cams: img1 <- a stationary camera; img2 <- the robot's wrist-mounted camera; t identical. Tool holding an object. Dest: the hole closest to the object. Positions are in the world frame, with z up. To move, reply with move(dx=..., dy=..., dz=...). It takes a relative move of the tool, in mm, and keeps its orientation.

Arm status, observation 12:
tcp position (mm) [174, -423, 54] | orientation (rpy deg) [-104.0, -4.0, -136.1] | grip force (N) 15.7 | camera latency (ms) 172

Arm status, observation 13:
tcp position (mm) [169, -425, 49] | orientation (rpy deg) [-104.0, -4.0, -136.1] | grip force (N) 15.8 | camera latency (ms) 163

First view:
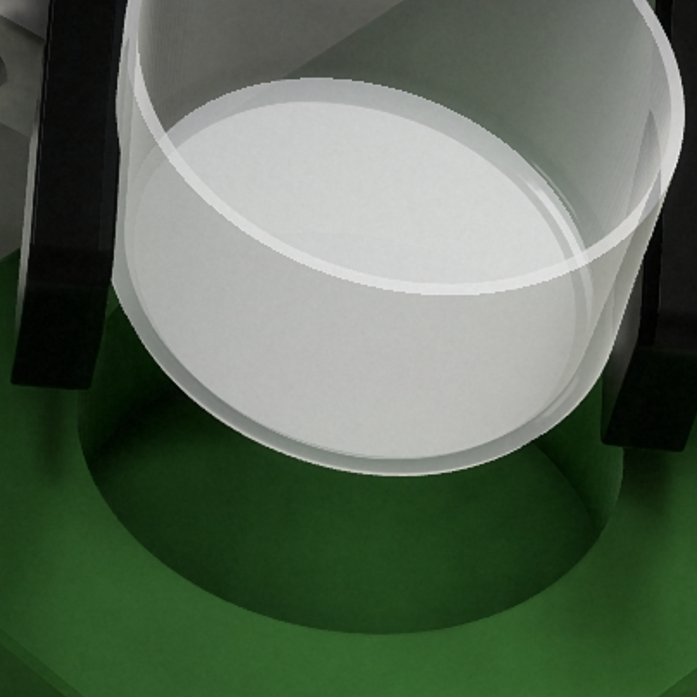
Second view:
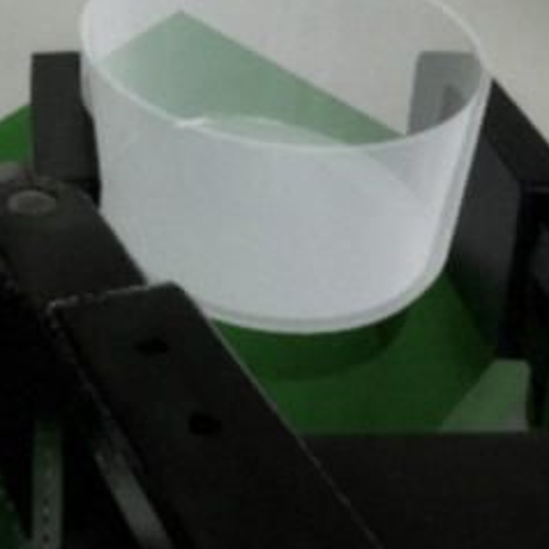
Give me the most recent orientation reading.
[-104.0, -4.0, -136.1]

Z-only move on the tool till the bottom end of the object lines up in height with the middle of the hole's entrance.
move(dx=0, dy=0, dz=-11)
